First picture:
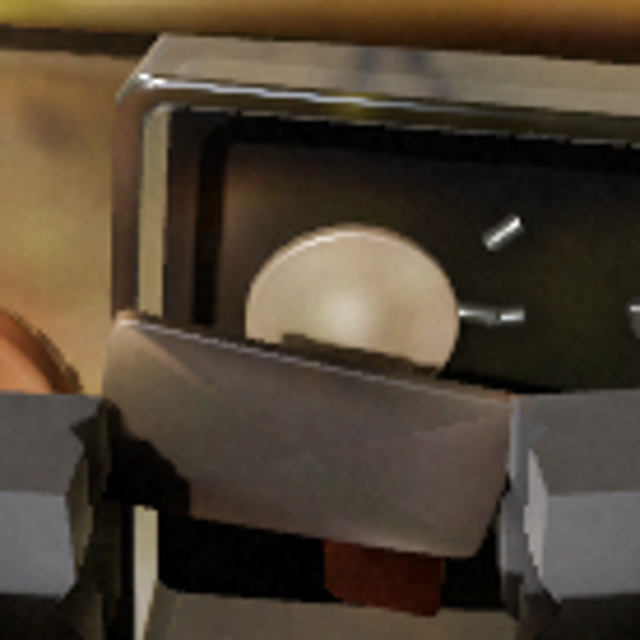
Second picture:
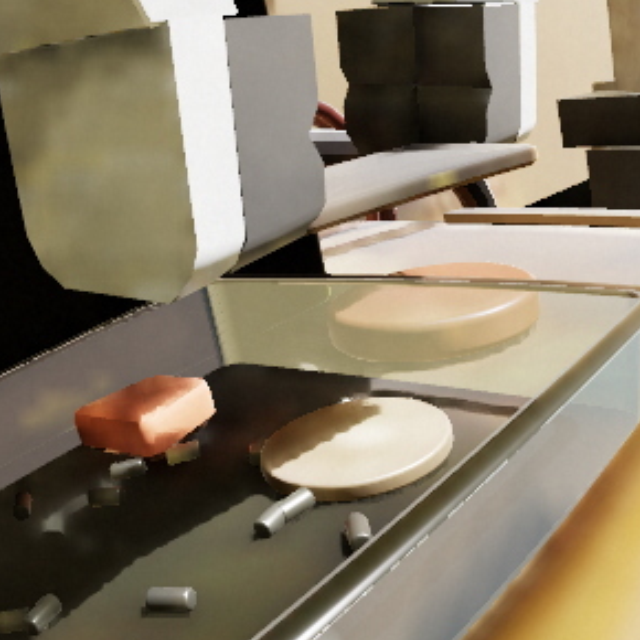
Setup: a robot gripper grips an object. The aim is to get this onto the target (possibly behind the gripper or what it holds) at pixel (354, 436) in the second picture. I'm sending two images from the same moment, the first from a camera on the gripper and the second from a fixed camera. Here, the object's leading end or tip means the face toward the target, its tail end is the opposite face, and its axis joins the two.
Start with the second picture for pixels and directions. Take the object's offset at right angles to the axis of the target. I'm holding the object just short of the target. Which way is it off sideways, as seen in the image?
Right.
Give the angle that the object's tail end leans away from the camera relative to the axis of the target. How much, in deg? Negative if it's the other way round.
-2
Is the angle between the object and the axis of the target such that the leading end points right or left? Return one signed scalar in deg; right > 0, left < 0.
-2
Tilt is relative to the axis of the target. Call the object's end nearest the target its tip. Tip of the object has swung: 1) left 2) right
1
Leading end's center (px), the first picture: [308, 436]
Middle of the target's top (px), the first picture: [352, 327]
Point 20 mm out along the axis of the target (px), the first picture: [356, 460]
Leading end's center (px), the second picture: [378, 190]
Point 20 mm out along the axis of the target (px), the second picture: [315, 246]
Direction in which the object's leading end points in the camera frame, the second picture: [0.17, 0.87, 0.47]
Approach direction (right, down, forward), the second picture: [0.21, 0.88, 0.43]
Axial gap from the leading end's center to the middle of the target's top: 24 mm
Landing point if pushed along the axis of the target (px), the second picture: [419, 425]
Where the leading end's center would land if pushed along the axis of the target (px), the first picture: [312, 274]
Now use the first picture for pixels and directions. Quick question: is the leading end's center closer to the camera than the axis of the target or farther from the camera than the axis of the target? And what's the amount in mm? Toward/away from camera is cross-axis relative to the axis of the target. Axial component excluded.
Closer, 6 mm
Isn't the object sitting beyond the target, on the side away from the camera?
No
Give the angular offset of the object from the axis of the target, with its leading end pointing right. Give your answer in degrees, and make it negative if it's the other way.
-1
